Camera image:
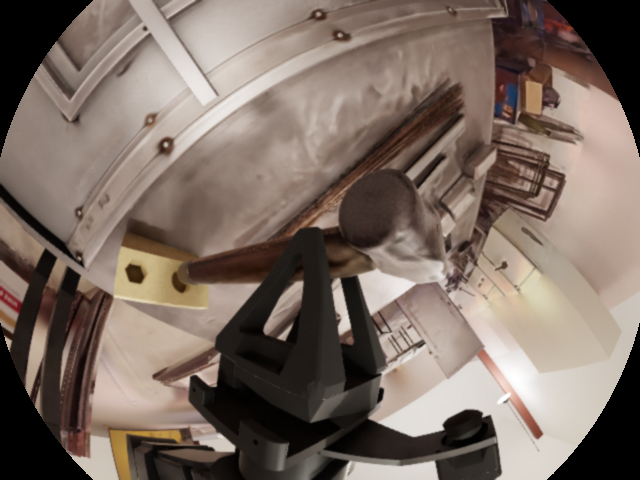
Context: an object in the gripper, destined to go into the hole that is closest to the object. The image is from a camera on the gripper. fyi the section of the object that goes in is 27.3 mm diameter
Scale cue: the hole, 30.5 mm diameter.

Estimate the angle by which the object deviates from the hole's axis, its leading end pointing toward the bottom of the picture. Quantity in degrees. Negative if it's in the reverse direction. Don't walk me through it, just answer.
-7
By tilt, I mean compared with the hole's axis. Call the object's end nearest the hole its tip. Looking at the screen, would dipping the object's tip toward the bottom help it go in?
Yes
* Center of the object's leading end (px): (186, 273)
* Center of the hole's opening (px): (182, 280)
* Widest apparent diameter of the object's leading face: 22 px
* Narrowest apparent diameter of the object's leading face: 19 px
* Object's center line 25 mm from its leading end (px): (195, 272)
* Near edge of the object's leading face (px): (177, 277)
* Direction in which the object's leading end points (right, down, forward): [-0.83, 0.16, 0.54]
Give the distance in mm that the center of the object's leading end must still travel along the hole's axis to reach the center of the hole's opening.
Hard to tell from this far: roughly 0 to 24 mm. A closer look would settle it.
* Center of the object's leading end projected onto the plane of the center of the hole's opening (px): (181, 275)
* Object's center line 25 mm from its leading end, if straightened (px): (194, 269)
